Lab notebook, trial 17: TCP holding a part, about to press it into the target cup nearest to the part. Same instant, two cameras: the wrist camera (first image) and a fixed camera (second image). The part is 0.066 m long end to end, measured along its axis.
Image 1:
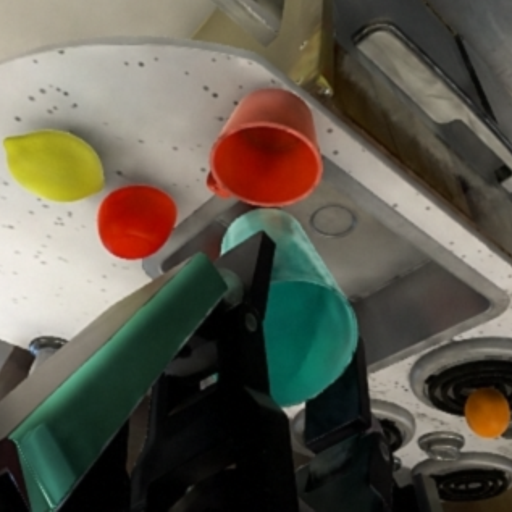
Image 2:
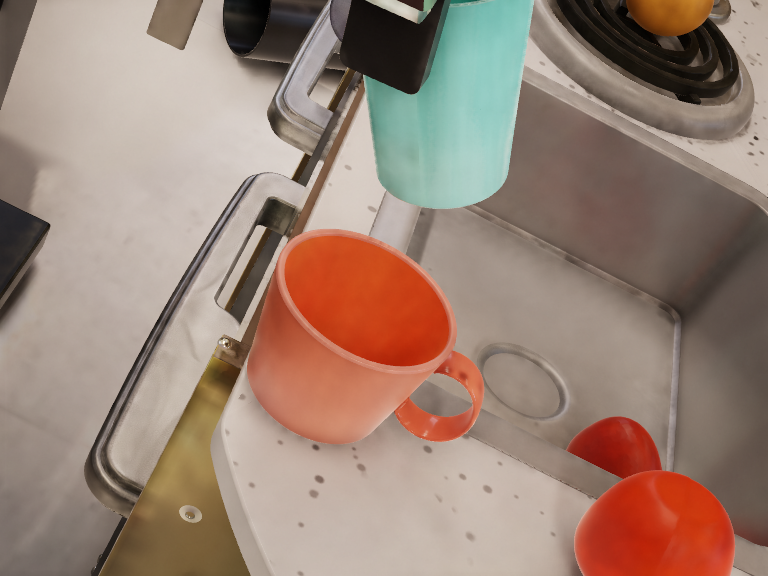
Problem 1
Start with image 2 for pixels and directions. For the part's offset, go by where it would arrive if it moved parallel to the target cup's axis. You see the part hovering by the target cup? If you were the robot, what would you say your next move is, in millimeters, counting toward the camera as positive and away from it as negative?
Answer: +5.7 mm
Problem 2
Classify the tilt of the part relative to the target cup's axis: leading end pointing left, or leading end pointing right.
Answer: Right
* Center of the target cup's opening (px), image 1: (266, 168)
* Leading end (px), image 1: (263, 245)
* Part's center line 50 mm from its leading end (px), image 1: (279, 314)
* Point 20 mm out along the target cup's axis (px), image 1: (261, 196)
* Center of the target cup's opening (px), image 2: (369, 296)
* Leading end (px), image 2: (442, 171)
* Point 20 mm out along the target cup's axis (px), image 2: (398, 249)
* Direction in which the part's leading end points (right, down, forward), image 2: [0.02, 0.77, 0.64]
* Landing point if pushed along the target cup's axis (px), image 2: (373, 285)
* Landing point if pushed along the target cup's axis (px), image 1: (274, 173)
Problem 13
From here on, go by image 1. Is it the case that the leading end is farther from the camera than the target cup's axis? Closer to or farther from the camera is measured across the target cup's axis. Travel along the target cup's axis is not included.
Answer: Yes
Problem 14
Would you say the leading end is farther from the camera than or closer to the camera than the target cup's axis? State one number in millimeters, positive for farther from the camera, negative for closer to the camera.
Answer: 3.2
